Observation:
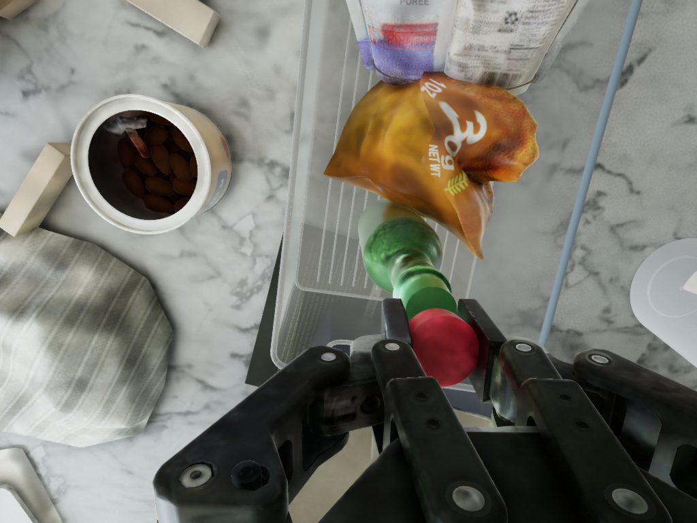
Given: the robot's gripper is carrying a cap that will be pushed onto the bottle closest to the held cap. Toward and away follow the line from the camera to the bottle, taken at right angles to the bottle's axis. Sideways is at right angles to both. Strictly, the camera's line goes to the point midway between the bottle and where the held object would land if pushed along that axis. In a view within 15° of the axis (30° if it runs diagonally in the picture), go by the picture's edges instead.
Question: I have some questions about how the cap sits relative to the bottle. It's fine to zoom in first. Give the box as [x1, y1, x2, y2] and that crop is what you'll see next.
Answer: [350, 240, 490, 380]
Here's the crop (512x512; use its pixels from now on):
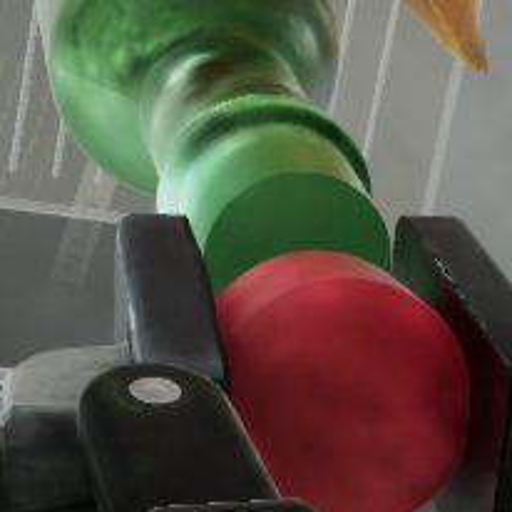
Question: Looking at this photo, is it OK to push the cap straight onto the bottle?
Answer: Not yet. Swing the cap's back end 5° left and 8° to the far side, pivoting on its leading end. Move the cap 3.5 mm right and 0.7 mm to the near side. Then guide it straight on.
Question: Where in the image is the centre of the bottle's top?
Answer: (296, 262)
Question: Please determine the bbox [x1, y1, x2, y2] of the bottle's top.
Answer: [201, 172, 392, 349]
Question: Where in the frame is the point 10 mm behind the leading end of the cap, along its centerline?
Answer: (335, 401)
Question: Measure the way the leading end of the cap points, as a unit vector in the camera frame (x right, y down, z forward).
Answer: [-0.03, -0.10, 0.99]
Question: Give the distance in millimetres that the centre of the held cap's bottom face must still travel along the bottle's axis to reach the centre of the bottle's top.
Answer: 22.2 mm
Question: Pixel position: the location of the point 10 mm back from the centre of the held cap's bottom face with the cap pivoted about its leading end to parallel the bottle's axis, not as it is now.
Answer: (333, 418)
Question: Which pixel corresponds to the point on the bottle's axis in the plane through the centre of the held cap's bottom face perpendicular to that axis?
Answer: (341, 349)
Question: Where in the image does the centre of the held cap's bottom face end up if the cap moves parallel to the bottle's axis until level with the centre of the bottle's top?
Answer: (270, 281)
